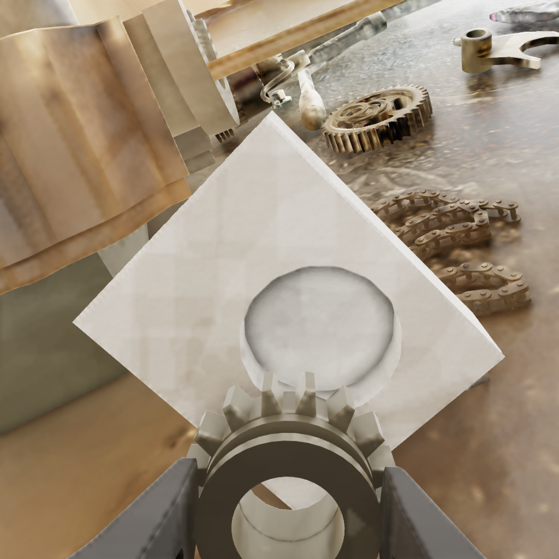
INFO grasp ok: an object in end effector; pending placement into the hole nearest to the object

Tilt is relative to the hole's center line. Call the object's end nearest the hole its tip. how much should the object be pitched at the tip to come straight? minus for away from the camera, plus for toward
+8°
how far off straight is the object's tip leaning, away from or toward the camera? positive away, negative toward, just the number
+8°
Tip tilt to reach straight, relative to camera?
8° toward the camera.
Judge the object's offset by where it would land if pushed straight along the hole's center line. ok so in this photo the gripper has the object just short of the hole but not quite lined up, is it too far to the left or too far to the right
too far to the left
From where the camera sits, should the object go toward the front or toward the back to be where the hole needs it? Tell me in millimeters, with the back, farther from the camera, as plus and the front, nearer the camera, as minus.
-9.9 mm
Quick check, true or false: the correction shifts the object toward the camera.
True
